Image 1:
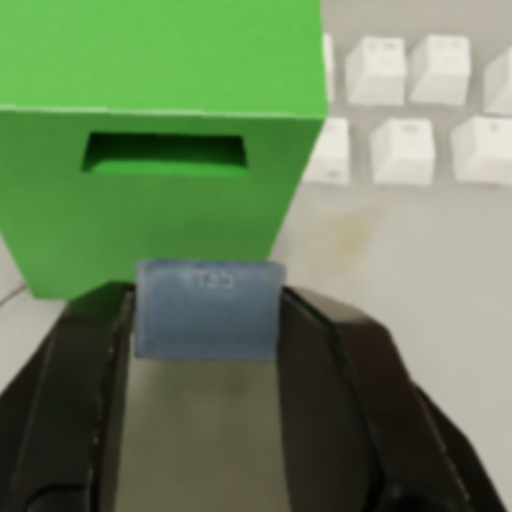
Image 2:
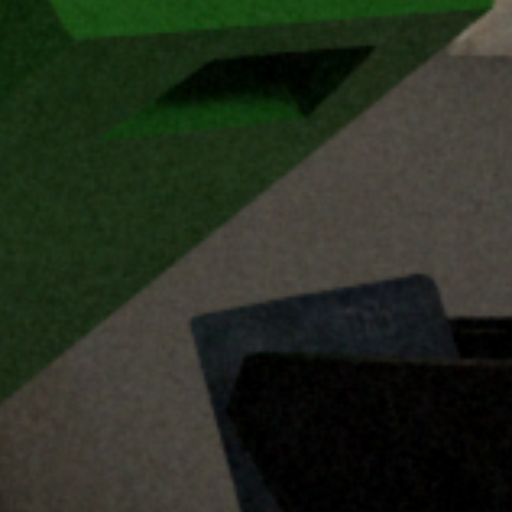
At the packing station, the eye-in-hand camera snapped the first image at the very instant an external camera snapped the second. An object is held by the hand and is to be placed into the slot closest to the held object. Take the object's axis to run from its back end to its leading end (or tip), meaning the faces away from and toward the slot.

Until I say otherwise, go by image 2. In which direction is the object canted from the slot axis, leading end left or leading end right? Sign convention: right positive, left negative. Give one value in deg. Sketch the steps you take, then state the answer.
Leading end at [321, 288]
10 mm back along its center line: [350, 400]
If it were straight, that would be at [376, 387]
The difference has a component of 29.5 px left
At about 11.55 px/mm, that's 29.5 / 11.55 = 2.6 mm
Its back end leans asin(2.6 / 10) = 15° that way, so its leading end points right
Answer: 15

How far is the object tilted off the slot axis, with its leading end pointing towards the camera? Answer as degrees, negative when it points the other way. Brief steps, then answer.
If it were straight, the object would be seen about 77° from end-on
It's seen about 87° from end-on
Its back end leans 87 - 77 = 10° farther from the camera, so its leading end points closer to the camera
Answer: 10

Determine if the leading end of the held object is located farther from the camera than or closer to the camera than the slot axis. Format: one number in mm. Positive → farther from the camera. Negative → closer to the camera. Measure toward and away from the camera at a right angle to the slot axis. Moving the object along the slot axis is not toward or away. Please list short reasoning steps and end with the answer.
Image 2: leading end at [321, 288], slot at [250, 91]
Image 1: leading end at [212, 258], slot at [165, 155]
Let g be the gap along the axis, d the offset away from image 2's camera, and s the offset to the right in image 2
s ≈ -3.0 mm
In image 2 it looks 17.9 mm out along the axis: 0.96 g + 0.28 d = 17.9
In image 1 it looks 9.0 mm across the axis (right is positive): 0.85 d + 0.53 s = 9.0
Solving: g = 15.0 mm, d = 12.5 mm
Answer: 12.5
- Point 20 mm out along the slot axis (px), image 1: [161, 261]
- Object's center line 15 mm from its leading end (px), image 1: [210, 343]
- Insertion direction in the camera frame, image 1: [0.04, -0.94, 0.34]
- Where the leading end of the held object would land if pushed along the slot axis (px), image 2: [240, 142]
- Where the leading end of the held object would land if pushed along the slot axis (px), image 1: [212, 185]

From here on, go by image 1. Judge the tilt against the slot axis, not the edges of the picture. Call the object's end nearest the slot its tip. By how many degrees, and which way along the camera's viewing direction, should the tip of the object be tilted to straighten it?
18° away from the camera

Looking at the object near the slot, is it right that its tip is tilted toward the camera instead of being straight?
Yes
